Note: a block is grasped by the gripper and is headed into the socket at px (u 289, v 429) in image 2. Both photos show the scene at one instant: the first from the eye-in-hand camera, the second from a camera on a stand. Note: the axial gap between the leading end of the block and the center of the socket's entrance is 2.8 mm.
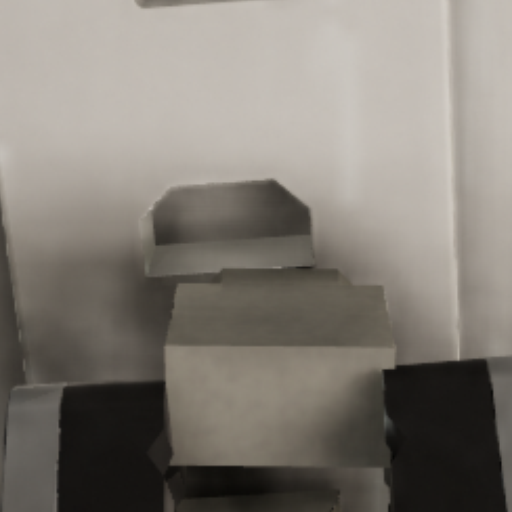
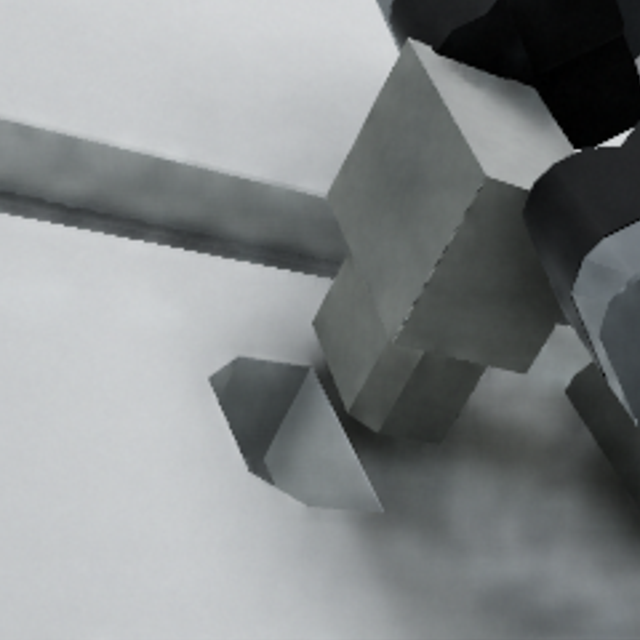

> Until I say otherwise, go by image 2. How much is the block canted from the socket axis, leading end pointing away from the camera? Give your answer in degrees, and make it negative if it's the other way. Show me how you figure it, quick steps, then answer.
Leading end at [372, 375]
20 mm back along its center line: [477, 191]
If it were straight, that would be at [473, 189]
The difference has a component of 0.6 px farther from the camera
At about 4.61 px/mm, that's 0.6 / 4.61 = 0.1 mm
Its rear end leans asin(0.1 / 20) = 0° that way
=> 0

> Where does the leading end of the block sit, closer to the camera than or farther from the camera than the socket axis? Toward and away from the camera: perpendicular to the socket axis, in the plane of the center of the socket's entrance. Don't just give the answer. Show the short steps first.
Image 2: leading end at [372, 375], socket at [289, 429]
Image 1: leading end at [280, 303], socket at [226, 227]
Let g be the gap along the axis, d the offset away from image 2's camera, and s the offset to the right in image 2
s ≈ 3.9 mm
In image 2 it looks 7.2 mm out along the axis: 0.84 g + 0.55 d - 0.01 s = 7.2
In image 1 it looks 6.8 mm across the axis (right is positive): 0.92 d - 0.38 s = 6.8
Solving: g = 2.7 mm, d = 9.0 mm
=> Farther

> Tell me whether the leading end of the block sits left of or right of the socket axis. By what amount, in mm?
3.9 mm right

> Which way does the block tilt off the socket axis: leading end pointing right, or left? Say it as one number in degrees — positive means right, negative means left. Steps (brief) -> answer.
Leading end at [372, 375]
20 mm back along its center line: [477, 191]
If it were straight, that would be at [473, 189]
The difference has a component of 3.6 px right
At about 12.82 px/mm, that's 3.6 / 12.82 = 0.3 mm
Its rear end leans asin(0.3 / 20) = 1° that way, so its leading end points left
=> -1
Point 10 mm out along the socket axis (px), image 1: [222, 257]
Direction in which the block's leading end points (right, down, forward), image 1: [0.02, -0.35, 0.94]
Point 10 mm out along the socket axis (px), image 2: [339, 334]
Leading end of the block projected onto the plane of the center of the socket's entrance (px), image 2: [359, 399]
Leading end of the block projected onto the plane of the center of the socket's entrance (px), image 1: [280, 294]
